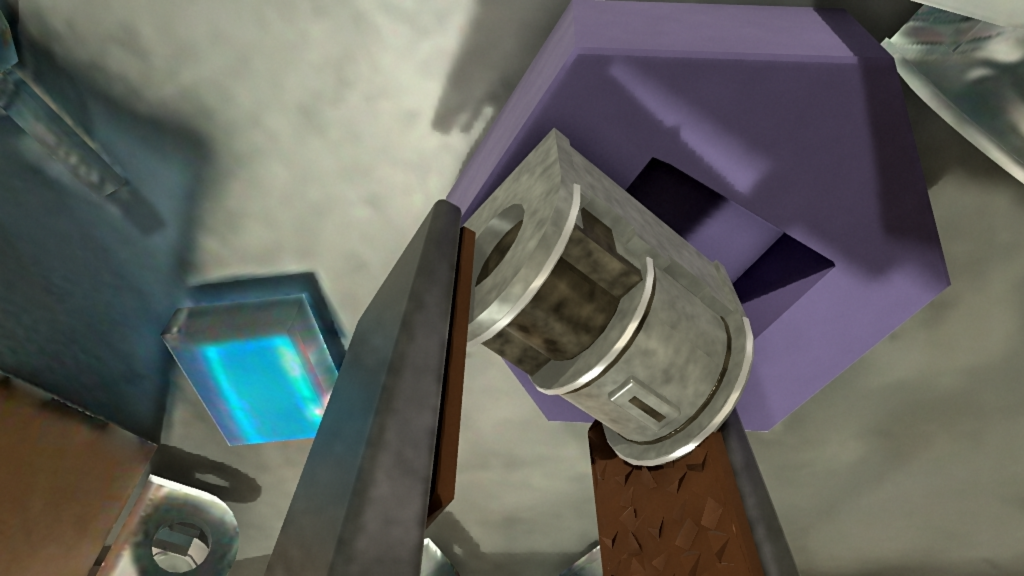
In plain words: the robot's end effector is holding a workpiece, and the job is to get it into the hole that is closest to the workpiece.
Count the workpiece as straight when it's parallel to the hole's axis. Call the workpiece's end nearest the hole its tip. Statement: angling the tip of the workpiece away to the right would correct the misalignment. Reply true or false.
true
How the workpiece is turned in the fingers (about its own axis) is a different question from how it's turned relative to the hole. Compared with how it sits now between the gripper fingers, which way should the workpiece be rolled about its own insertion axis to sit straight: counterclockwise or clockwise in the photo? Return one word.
counterclockwise
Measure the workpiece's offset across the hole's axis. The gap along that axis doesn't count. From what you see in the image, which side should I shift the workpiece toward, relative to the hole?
The right
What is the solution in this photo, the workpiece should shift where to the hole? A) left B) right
B
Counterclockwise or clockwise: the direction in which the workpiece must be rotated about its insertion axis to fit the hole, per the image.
counterclockwise
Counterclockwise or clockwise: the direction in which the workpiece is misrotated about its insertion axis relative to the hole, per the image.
clockwise
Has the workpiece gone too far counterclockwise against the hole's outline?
No
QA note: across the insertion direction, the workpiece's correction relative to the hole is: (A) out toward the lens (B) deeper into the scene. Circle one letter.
B
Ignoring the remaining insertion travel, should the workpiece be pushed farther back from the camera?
Yes.
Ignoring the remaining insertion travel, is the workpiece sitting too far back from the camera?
No.
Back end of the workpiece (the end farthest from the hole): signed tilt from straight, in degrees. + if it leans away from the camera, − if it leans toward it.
-2°
